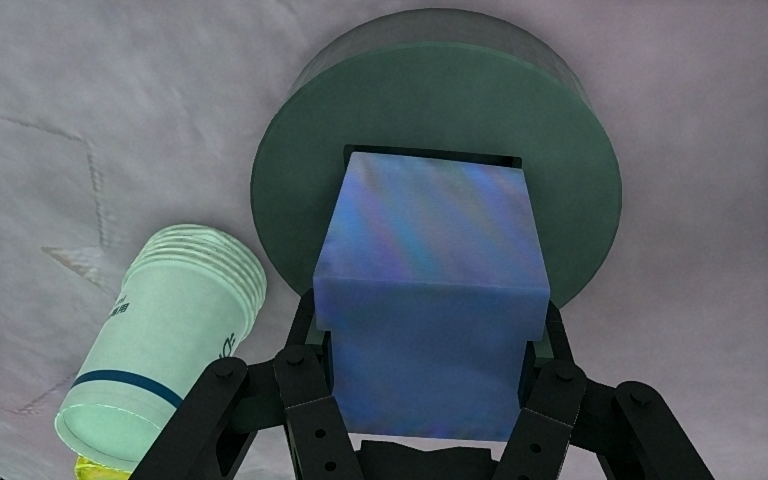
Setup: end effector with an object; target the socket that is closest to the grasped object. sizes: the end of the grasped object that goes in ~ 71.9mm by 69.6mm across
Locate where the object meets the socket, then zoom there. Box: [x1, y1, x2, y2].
[200, 90, 570, 460]
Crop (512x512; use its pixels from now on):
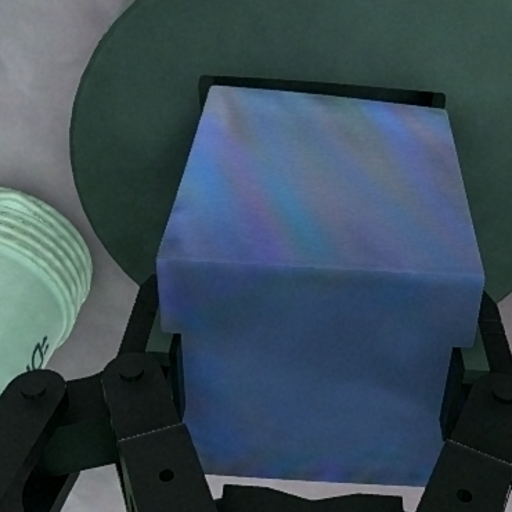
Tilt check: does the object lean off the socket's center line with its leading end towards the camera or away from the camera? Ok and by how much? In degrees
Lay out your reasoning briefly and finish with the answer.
If it were straight, the object would be seen about 37° from end-on
It's seen about 32° from end-on
Its tail end leans 37 - 32 = 5° towards the camera, so its leading end points away from the camera
Answer: 5° away
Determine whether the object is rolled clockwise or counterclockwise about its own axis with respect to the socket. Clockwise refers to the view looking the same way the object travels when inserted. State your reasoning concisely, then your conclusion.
Across its leading end, its midline runs from (208, 191) to (432, 209)
Matched to the socket, that would run from (208, 194) to (432, 206)
So it's rolled about 2° clockwise
Answer: clockwise
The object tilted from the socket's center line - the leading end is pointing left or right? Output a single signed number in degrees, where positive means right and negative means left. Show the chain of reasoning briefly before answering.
Leading end at (319, 200)
50 mm back along its center line: (318, 305)
If it were straight, that would be at (313, 319)
The difference has a component of 4.1 px right
At about 3.95 px/mm, that's 4.1 / 3.95 = 1.0 mm
Its tail end leans asin(1.0 / 50) = 1° that way, so its leading end points left
Answer: -1
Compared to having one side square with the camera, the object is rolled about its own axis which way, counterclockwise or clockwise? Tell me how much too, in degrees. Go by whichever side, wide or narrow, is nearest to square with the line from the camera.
5° clockwise
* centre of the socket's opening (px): (317, 187)
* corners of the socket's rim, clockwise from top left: (198, 74), (454, 87), (418, 282), (207, 267)
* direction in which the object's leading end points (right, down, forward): [0.08, -0.54, 0.84]
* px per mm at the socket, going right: 3.2
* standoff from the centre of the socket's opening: 6.4 mm
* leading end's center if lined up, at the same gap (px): (316, 199)
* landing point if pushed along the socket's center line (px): (320, 188)
